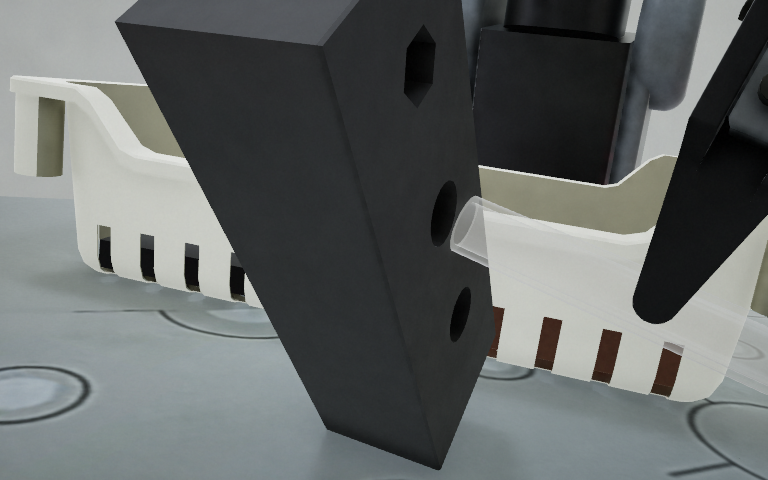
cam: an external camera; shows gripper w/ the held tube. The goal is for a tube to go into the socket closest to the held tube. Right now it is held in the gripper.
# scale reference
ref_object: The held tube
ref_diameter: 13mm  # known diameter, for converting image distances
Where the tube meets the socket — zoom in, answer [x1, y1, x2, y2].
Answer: [410, 120, 710, 420]
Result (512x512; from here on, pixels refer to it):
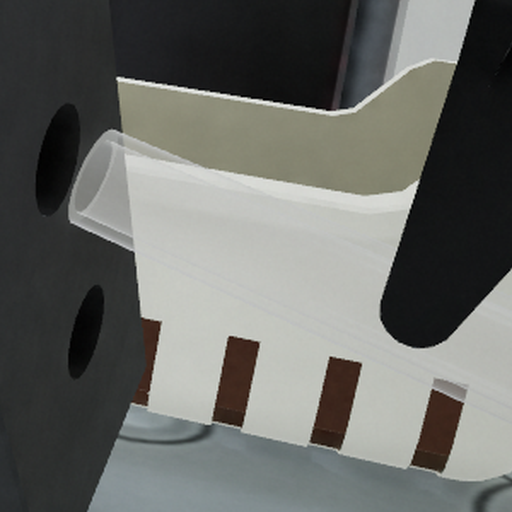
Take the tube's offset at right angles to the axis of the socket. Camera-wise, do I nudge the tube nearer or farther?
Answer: nearer
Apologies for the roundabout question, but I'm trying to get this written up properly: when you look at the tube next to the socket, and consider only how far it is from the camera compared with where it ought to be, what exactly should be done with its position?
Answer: Move it closer to the camera
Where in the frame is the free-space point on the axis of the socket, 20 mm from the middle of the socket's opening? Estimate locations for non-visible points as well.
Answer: (222,194)
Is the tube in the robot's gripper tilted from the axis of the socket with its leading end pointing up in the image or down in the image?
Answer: Up
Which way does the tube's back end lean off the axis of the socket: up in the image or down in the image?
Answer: Down
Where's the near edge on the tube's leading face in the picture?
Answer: (78,173)
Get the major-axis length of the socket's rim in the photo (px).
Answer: 116 px
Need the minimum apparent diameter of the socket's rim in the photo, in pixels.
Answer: 38 px
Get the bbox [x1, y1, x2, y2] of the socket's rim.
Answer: [35, 103, 79, 216]
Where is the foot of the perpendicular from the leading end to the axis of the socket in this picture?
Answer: (72,163)
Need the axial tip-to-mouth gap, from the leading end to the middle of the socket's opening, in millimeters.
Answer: 2 mm
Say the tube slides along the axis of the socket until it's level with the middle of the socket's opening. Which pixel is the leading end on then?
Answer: (80,173)
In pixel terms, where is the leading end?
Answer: (93,176)
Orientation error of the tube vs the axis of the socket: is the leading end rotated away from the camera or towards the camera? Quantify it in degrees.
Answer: Towards, 1°
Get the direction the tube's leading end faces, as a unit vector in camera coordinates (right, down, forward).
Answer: [-0.84, -0.40, 0.37]
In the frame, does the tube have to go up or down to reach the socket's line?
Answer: It has to go up in the frame.
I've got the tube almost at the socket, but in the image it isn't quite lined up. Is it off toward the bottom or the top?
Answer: bottom
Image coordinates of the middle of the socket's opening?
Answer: (58,160)
